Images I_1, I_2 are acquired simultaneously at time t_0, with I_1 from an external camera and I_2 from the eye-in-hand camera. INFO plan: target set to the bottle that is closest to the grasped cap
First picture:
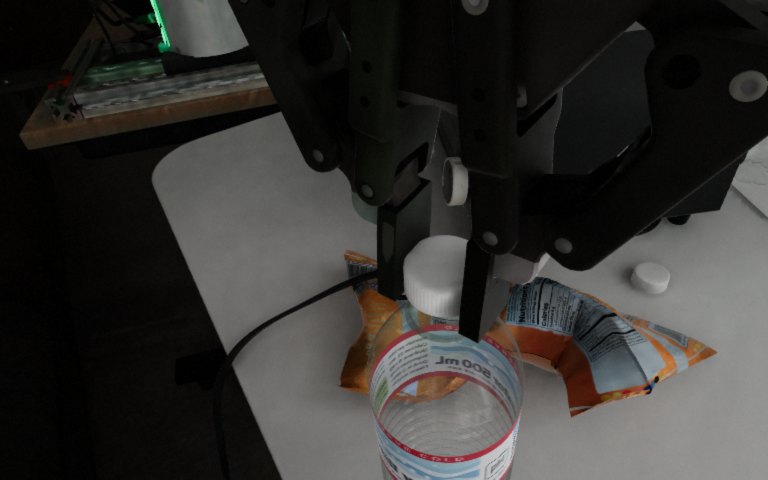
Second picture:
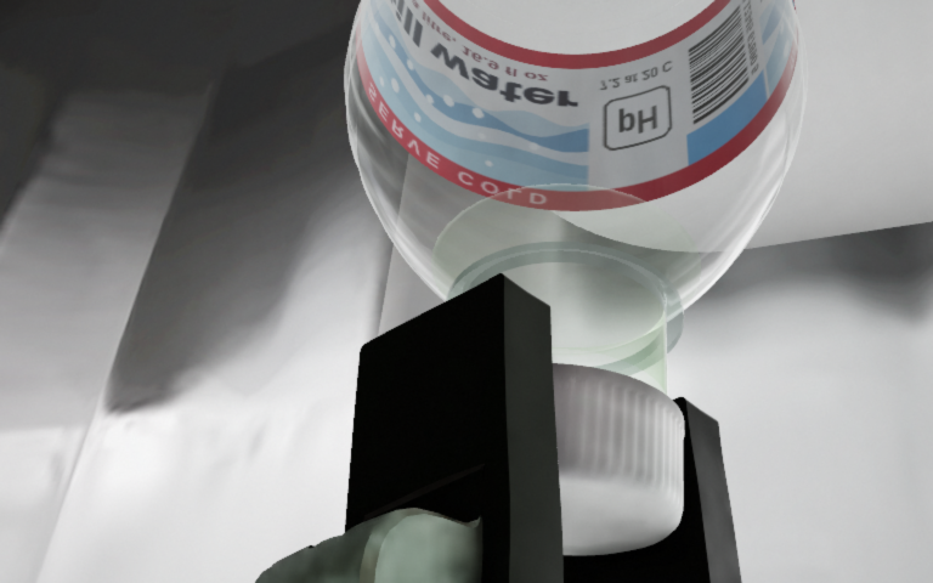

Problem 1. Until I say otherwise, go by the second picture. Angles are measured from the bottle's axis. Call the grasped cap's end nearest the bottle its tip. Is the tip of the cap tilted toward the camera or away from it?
toward
